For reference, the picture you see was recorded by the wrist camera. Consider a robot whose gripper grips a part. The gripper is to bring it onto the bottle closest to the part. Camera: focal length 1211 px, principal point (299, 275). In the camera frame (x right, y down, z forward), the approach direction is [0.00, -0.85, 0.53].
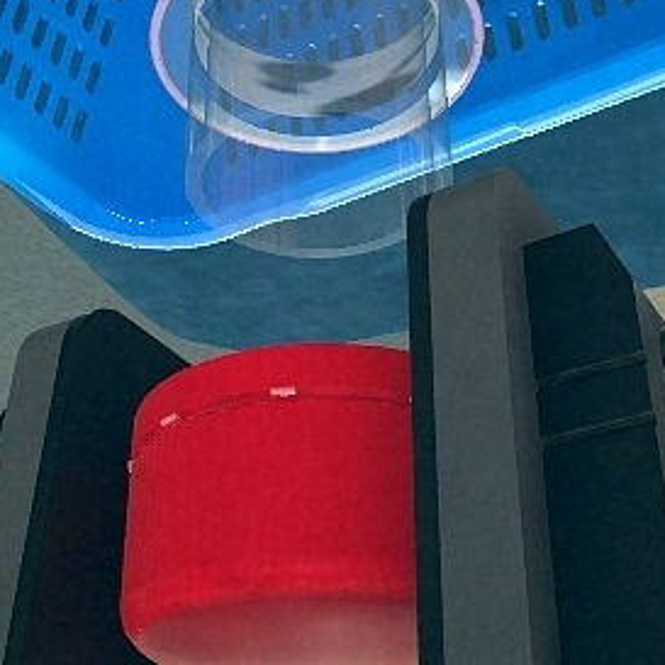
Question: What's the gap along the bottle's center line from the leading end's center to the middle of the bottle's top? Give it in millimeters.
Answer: 26.3 mm
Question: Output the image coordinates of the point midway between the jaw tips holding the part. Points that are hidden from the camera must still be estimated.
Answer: (308, 376)
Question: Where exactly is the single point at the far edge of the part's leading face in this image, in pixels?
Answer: (329, 507)
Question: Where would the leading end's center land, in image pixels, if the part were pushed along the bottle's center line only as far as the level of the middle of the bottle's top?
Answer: (323, 168)
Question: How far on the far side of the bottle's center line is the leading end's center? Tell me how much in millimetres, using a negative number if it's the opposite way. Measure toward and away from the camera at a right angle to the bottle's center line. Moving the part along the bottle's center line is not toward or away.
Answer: -2.7
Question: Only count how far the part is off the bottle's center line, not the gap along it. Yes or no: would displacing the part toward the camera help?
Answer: No
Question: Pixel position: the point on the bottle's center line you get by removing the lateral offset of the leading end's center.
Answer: (321, 449)
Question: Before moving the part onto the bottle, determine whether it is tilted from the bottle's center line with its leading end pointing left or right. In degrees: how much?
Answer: Right, 1°
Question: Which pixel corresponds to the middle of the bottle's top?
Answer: (318, 186)
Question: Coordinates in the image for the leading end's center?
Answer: (328, 435)
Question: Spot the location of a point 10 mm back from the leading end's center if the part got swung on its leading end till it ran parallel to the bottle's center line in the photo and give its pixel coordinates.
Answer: (330, 558)
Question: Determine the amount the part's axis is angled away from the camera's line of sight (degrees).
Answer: 65°
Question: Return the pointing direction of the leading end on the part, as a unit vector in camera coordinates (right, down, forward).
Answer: [0.02, -0.85, 0.53]
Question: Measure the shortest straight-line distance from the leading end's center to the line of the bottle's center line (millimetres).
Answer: 2.8 mm
